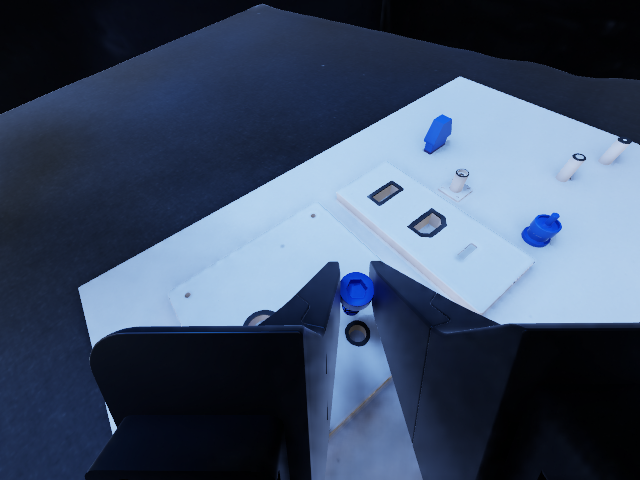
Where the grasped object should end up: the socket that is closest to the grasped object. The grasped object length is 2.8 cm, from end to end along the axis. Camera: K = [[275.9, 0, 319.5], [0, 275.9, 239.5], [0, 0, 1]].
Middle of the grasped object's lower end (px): (351, 306)
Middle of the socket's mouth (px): (357, 333)
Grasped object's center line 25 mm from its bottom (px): (355, 290)
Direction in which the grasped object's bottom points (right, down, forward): [0.04, 0.45, 0.89]
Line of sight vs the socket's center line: 17°
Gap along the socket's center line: 21.8 mm
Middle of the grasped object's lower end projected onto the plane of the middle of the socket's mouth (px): (350, 322)
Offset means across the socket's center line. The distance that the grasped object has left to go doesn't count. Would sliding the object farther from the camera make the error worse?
Yes
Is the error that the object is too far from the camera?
Yes
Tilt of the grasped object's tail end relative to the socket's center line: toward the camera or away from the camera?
Toward
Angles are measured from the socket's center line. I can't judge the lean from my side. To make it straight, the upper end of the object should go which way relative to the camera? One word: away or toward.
away
